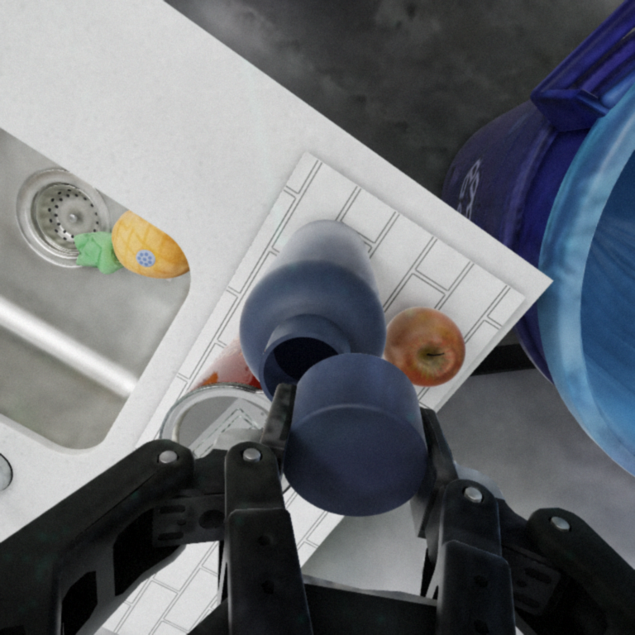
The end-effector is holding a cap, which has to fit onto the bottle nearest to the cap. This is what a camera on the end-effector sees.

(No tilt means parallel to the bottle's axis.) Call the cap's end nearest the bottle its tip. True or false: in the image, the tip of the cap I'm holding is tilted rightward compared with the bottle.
True
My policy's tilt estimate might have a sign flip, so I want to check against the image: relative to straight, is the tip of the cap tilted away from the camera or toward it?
The tip is tilted toward the camera.
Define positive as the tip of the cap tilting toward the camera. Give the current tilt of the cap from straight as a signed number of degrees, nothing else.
6.7
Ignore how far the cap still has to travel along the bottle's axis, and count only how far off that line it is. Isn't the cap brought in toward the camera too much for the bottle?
Yes
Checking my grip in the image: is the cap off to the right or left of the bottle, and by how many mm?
Right, 19.1 mm
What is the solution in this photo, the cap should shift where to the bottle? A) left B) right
A
